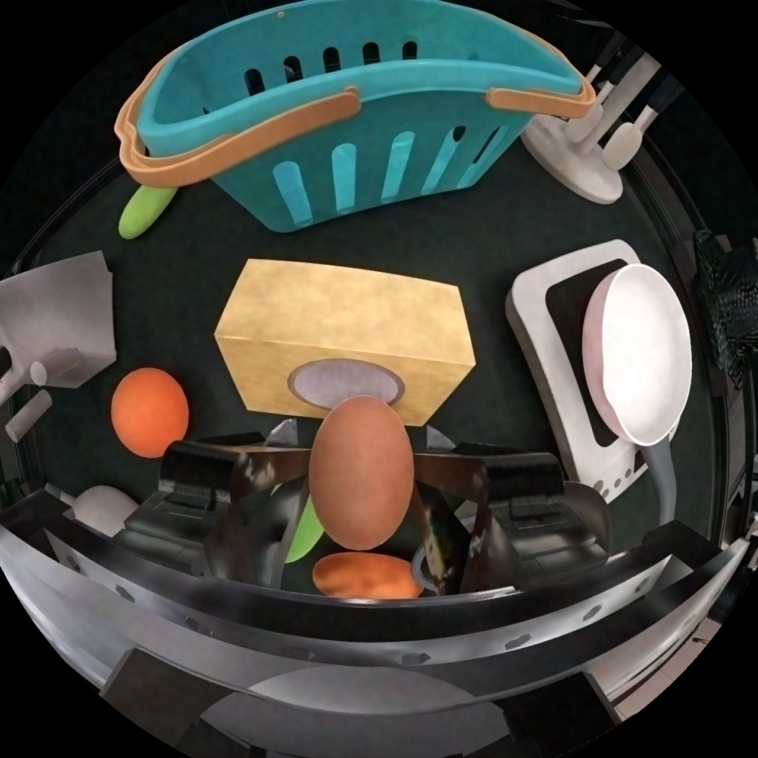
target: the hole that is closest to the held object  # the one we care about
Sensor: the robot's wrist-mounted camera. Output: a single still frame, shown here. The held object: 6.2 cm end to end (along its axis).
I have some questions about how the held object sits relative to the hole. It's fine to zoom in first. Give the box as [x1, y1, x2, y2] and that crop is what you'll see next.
[200, 270, 530, 600]
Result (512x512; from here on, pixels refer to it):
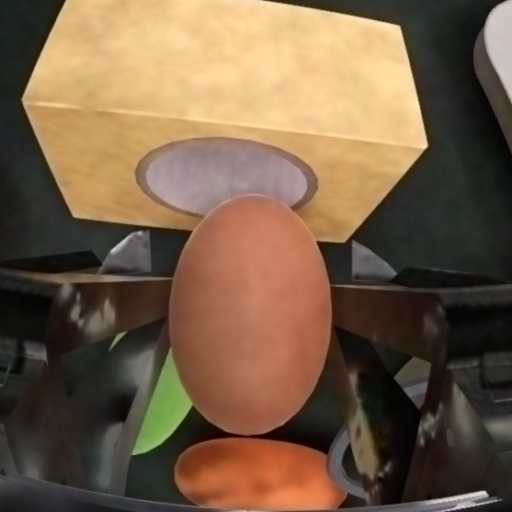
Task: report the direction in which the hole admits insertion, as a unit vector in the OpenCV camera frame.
[0.00, -0.86, 0.51]
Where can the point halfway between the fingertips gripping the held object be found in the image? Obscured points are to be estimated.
[254, 312]
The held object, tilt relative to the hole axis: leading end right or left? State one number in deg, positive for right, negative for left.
0
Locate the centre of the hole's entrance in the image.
[226, 186]
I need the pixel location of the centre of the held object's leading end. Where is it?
[255, 197]
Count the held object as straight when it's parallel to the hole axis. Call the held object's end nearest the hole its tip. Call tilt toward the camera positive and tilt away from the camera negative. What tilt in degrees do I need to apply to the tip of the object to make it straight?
-5°
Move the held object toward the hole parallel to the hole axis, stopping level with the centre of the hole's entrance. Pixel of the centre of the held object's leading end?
[255, 188]
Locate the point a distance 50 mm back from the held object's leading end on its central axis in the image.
[249, 388]
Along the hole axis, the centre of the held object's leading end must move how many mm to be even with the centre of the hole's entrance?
2.8 mm
